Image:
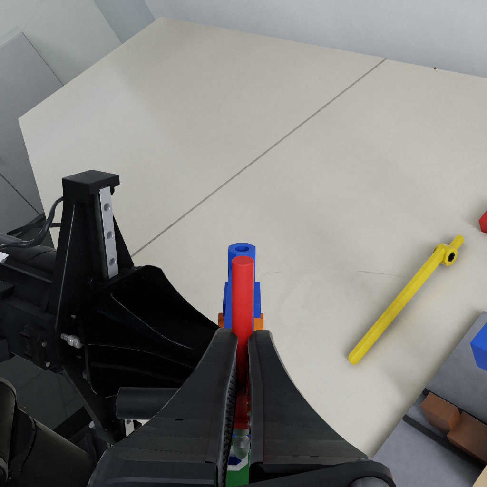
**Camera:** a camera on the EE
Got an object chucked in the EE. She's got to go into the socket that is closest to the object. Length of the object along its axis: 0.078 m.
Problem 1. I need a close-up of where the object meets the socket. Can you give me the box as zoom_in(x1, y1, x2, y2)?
zoom_in(210, 387, 310, 487)
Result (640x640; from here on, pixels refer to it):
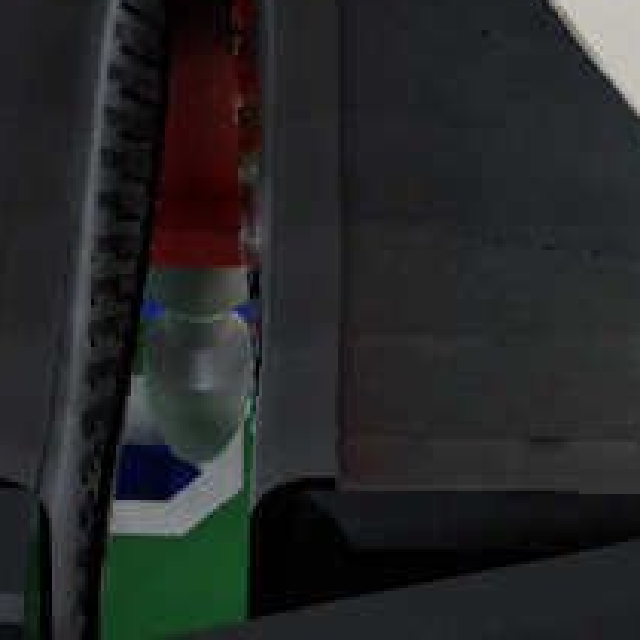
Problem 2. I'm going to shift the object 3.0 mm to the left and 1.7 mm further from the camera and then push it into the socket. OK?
Yes. It's already straight, so go ahead.
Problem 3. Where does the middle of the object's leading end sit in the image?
(197, 443)
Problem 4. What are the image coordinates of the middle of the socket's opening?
(143, 453)
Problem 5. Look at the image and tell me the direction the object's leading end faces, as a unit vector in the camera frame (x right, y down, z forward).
[-0.01, 0.90, 0.43]
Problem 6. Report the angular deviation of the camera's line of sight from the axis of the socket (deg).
42
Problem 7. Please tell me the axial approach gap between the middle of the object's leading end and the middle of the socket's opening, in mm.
2.7
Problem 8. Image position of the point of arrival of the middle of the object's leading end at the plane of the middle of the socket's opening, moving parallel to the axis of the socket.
(197, 479)
